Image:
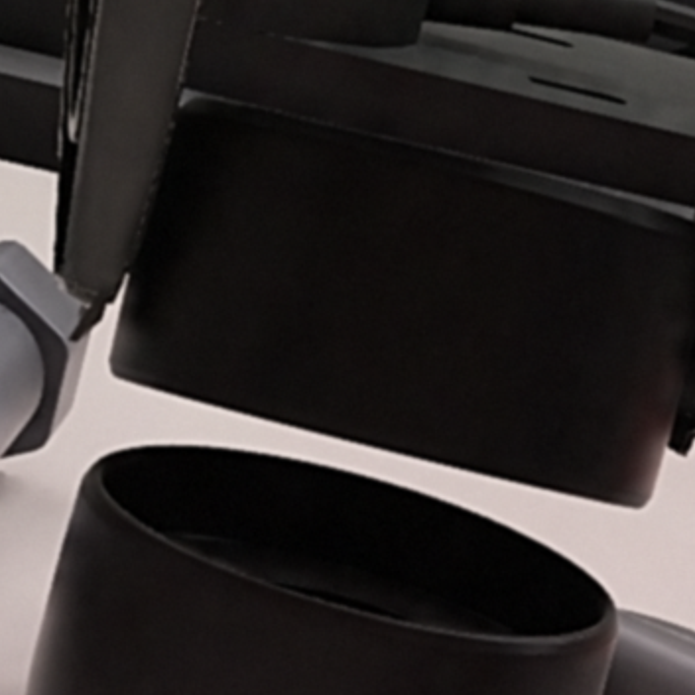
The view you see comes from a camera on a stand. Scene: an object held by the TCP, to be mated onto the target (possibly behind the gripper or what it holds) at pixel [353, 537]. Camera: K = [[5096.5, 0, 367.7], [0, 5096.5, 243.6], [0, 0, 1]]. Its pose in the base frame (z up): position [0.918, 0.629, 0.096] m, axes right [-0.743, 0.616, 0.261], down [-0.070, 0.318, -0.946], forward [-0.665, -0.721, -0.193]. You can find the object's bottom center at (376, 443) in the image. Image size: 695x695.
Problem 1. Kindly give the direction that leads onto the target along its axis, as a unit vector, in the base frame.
[0.00, 0.00, -1.00]
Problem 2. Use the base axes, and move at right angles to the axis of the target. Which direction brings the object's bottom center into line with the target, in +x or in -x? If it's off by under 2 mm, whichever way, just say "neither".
neither
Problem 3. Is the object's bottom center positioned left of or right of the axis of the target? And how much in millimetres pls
left, 0.3 mm
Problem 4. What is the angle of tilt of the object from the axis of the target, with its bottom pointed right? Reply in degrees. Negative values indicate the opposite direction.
1
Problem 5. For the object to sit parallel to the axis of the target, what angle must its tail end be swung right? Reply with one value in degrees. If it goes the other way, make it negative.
1
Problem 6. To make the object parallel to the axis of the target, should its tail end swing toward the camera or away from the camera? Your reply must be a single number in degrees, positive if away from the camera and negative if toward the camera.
-12
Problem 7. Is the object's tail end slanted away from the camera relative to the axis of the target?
yes
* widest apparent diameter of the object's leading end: 560 px
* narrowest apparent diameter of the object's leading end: 15 px
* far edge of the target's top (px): (371, 473)
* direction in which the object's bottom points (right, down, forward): [-0.24, 0.97, -0.02]
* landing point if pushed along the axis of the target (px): (350, 537)
